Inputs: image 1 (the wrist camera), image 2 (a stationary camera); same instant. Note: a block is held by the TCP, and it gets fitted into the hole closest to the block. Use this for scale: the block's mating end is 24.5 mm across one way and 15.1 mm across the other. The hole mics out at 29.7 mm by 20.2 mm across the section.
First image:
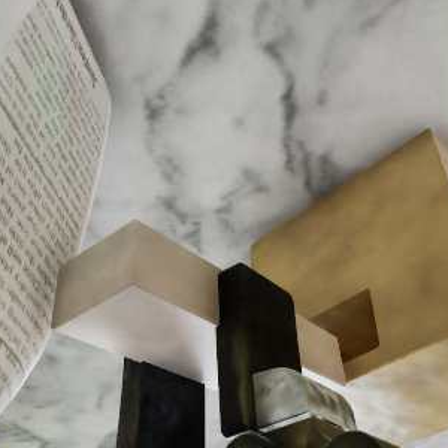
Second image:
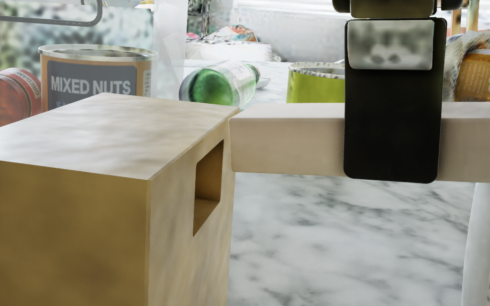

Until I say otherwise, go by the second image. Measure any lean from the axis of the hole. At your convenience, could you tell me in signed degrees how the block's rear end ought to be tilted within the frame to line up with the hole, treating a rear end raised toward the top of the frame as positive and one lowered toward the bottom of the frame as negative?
-5°
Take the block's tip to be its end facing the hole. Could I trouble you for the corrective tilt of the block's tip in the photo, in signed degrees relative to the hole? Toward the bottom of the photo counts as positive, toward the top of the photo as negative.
-5°
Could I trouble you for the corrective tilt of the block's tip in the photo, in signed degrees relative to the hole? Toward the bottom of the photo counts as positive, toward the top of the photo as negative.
-5°
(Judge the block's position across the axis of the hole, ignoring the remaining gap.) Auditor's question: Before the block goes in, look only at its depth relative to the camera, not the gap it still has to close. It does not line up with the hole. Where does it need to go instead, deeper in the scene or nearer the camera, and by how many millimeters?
Nearer the camera, 1.9 mm
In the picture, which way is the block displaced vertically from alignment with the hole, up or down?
Up
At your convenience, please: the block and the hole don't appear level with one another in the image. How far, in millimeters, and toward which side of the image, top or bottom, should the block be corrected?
Toward the bottom, 14.8 mm
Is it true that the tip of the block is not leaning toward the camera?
Yes
